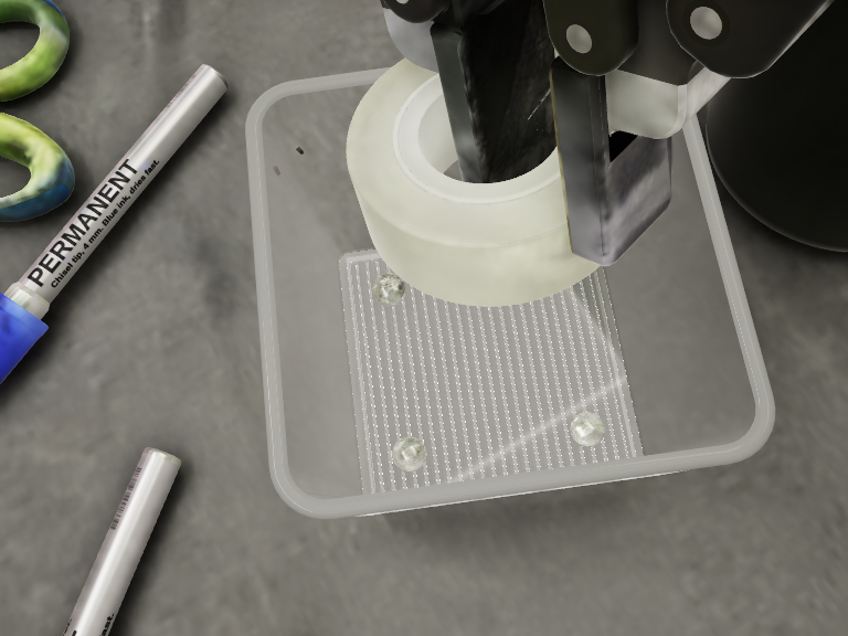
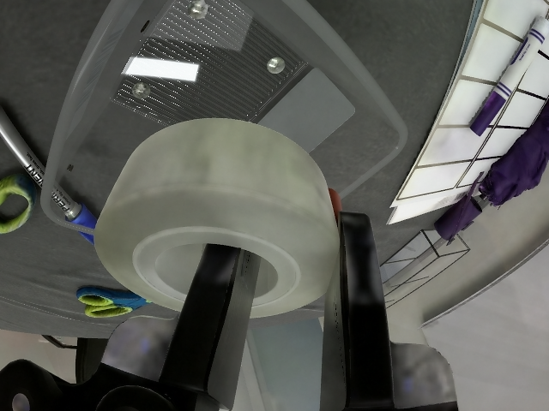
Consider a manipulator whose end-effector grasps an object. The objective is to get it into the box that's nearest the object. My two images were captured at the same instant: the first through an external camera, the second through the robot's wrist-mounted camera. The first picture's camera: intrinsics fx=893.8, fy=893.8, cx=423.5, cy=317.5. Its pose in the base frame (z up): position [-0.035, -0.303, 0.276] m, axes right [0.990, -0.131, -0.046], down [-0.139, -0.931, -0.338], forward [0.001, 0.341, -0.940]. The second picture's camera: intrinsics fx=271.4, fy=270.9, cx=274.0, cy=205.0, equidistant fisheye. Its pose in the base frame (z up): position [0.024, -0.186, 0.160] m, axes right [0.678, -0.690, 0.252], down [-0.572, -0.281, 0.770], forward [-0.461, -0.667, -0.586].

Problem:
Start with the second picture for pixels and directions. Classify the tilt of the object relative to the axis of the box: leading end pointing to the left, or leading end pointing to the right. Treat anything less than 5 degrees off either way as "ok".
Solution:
Right

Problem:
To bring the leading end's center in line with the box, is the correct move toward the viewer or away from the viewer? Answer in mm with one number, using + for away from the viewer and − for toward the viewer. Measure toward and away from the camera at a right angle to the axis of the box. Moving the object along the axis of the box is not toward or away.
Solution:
+4.7

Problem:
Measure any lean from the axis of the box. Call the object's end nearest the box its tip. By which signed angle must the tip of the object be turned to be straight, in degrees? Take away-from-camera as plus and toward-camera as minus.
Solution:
-6°

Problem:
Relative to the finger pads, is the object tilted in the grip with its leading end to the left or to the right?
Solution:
Left
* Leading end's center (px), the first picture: [504, 197]
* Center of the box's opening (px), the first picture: [491, 253]
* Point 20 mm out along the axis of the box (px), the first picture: [494, 211]
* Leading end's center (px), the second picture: [227, 209]
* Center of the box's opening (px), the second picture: [224, 173]
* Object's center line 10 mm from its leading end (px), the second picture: [223, 242]
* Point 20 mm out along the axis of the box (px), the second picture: [235, 227]
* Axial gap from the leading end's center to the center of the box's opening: 17.5 mm
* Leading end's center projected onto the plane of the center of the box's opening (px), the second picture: [219, 163]
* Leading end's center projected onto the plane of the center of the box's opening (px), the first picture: [500, 235]
